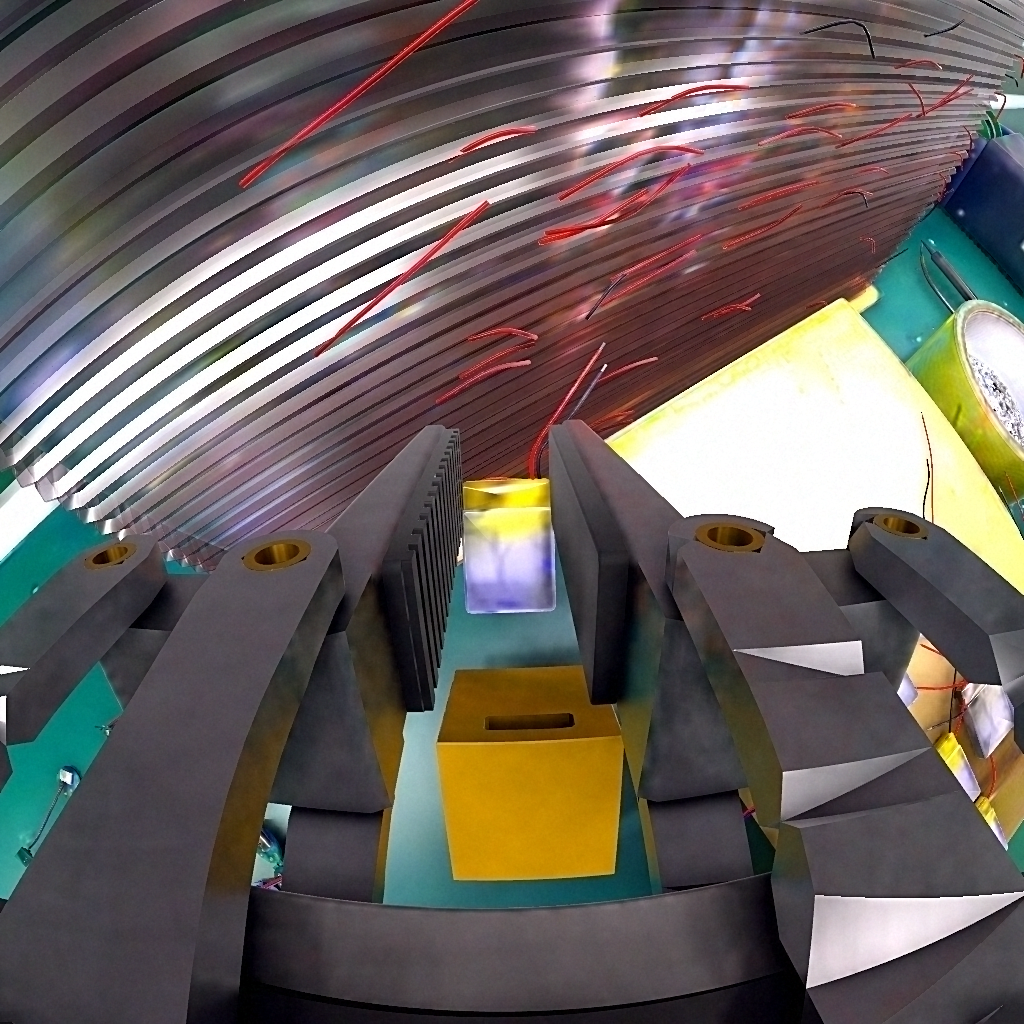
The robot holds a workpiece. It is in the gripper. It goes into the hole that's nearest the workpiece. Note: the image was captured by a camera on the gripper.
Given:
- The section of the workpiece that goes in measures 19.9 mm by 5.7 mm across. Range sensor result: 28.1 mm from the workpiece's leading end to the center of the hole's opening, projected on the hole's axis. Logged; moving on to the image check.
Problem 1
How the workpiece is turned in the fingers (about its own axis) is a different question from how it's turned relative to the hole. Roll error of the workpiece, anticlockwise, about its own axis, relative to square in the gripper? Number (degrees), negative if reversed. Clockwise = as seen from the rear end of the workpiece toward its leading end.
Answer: -2

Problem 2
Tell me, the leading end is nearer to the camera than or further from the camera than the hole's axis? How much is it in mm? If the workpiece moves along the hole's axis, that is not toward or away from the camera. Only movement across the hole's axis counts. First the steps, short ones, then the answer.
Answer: Leading end at (511, 610), hole at (529, 722)
Gap along the axis ≈ 28.1 mm
Pushed straight in, it lands at (515, 719)
Its miss has a component of 3.3 px further from the camera
Scale that way ≈ 2.01 px/mm
Offset = 3.3 / 2.01 = 1.6 mm
Answer: 1.6 mm further

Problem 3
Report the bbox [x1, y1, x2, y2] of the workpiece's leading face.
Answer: [465, 605, 556, 614]

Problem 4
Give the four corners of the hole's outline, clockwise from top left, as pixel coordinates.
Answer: (484, 716), (572, 712), (575, 727), (483, 730)

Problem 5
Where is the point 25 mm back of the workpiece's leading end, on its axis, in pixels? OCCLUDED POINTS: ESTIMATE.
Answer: (506, 498)

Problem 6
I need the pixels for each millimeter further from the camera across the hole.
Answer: 2.0

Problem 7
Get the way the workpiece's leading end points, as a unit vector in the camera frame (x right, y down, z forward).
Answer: [0.04, 0.99, 0.11]

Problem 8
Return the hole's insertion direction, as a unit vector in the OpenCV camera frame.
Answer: [0.04, 0.99, 0.12]

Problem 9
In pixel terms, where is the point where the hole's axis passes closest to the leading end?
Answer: (525, 611)
